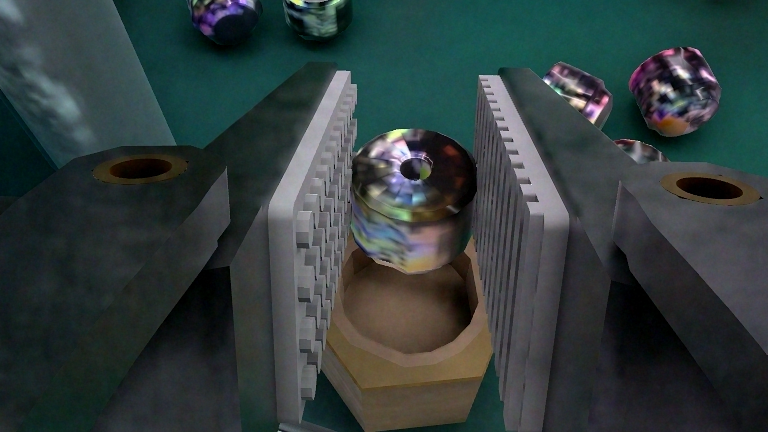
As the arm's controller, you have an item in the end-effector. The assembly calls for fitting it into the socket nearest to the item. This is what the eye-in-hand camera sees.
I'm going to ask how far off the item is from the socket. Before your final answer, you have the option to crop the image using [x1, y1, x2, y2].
[280, 90, 580, 390]
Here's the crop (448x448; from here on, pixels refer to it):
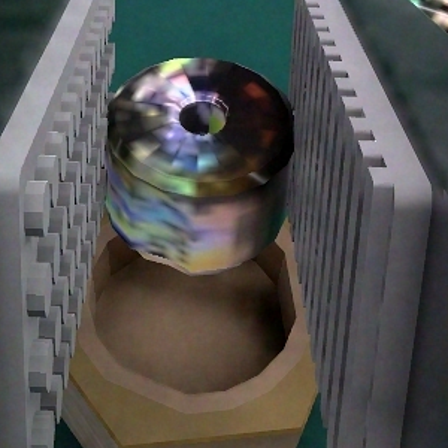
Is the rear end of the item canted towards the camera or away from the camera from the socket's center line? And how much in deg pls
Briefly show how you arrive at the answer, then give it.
Leading end at x=193, y=226
10 mm back along its center line: x=198, y=164
If it were straight, that would be at x=196, y=180
The difference has a component of 17.0 px away from the camera
At about 8.63 px/mm, that's 17.0 / 8.63 = 2.0 mm
Its rear end leans asin(2.0 / 10) = 12° that way, so its leading end points towards the camera
=> 12° away
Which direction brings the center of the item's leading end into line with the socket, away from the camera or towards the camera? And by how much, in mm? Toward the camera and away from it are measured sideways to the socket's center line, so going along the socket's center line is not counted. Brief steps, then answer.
Leading end at x=193, y=226, socket at x=193, y=294
Gap along the axis ≈ 16.3 mm
Pushed straight in, it lands at x=189, y=288
Its miss has a component of 5.1 px away from the camera
Scale that way ≈ 7.59 px/mm
Offset = 5.1 / 7.59 = 0.7 mm
=> 0.7 mm towards
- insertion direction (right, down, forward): [0.00, 0.49, 0.87]
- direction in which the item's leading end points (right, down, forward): [-0.02, 0.65, 0.76]
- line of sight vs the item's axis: 39°
